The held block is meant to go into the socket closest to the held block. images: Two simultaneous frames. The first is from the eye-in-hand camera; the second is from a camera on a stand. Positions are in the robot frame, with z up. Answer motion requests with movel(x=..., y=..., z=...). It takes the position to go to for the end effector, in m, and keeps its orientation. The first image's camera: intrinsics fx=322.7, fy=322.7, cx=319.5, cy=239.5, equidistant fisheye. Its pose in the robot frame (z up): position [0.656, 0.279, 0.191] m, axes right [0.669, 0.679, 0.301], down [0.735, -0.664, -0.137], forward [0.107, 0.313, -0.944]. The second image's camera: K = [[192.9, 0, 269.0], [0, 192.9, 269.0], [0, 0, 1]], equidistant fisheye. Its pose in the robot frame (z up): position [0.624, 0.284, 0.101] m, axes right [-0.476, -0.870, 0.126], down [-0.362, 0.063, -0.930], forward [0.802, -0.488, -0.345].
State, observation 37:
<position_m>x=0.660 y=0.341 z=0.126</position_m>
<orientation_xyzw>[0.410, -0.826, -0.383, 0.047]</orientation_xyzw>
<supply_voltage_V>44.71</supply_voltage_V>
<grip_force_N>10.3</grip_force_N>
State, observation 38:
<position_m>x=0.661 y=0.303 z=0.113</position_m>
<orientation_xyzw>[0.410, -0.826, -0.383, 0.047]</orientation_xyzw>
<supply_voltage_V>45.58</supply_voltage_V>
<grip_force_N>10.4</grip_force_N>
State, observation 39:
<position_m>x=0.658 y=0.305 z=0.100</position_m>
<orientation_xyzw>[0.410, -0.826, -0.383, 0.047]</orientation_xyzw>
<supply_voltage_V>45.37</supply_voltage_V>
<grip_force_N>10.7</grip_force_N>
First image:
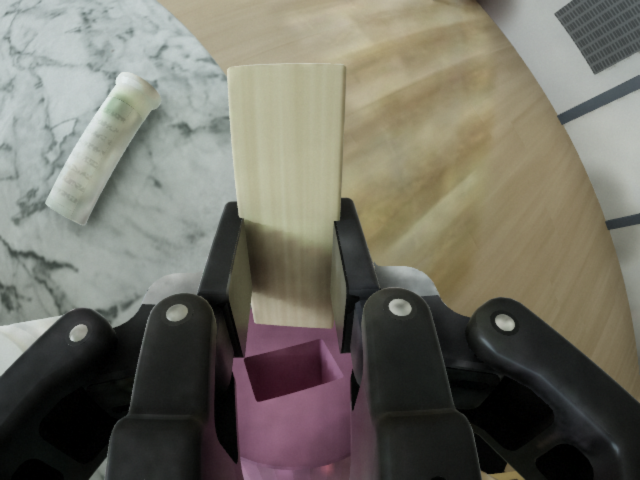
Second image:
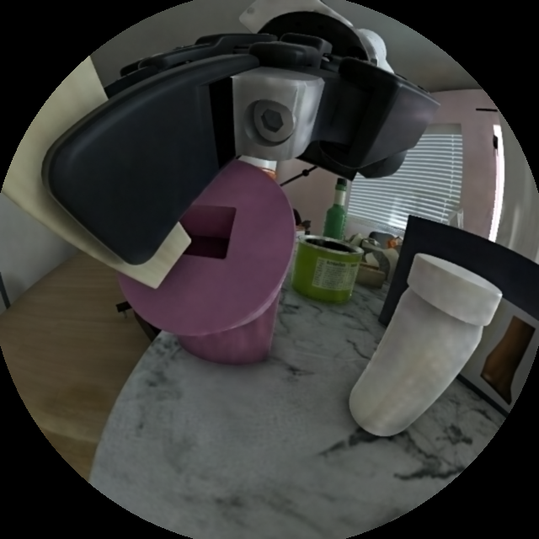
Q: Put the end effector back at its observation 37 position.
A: movel(x=0.660, y=0.341, z=0.126)
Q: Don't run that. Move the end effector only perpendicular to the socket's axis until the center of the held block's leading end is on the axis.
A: movel(x=0.660, y=0.297, z=0.110)
